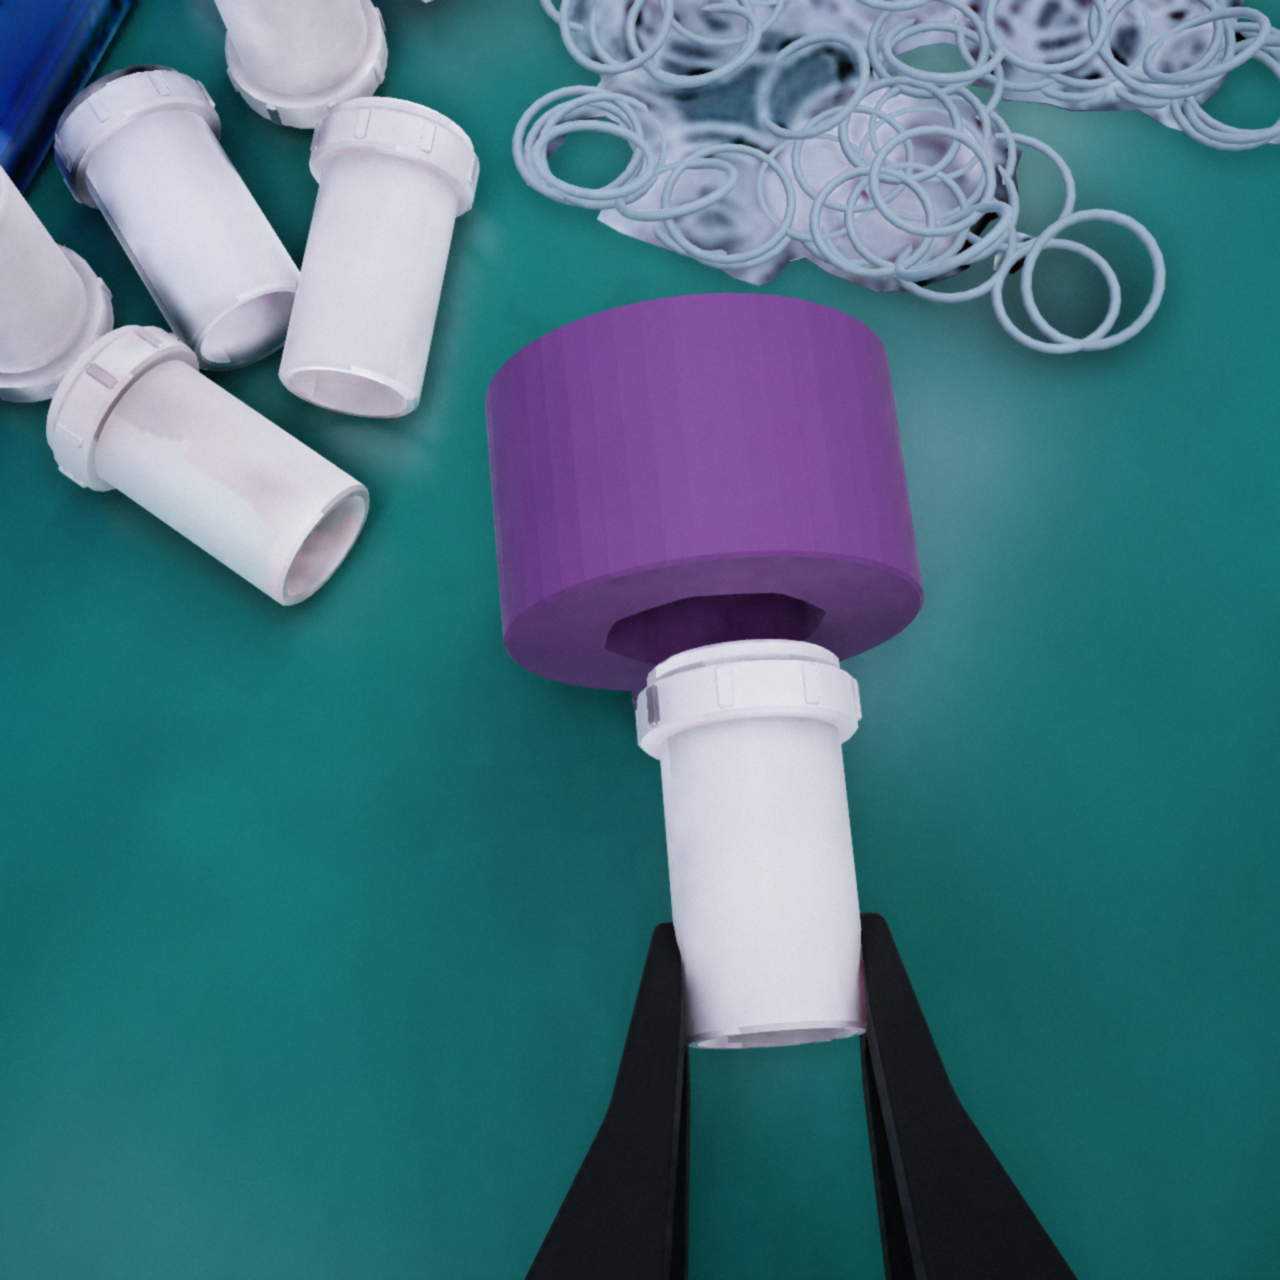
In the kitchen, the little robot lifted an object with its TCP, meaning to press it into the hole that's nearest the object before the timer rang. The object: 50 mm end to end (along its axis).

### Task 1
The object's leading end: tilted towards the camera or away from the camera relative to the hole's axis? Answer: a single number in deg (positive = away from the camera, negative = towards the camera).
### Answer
+0.2
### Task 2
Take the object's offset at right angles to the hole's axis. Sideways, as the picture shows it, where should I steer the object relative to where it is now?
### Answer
Further left
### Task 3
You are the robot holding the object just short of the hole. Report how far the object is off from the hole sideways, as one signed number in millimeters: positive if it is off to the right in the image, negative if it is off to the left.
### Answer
+3.4 mm
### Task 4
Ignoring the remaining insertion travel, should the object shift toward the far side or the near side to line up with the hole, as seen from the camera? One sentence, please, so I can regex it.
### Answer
It should shift toward the far side.
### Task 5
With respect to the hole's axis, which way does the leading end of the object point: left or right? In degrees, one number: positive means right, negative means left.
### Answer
+1.3
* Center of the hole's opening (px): [714, 630]
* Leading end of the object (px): [742, 667]
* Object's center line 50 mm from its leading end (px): [777, 1035]
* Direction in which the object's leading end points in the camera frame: [-0.07, -0.95, 0.31]
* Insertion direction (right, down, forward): [-0.10, -0.95, 0.30]
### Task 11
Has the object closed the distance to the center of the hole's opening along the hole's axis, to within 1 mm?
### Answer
No
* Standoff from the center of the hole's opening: 7.0 mm
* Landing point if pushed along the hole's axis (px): [736, 619]
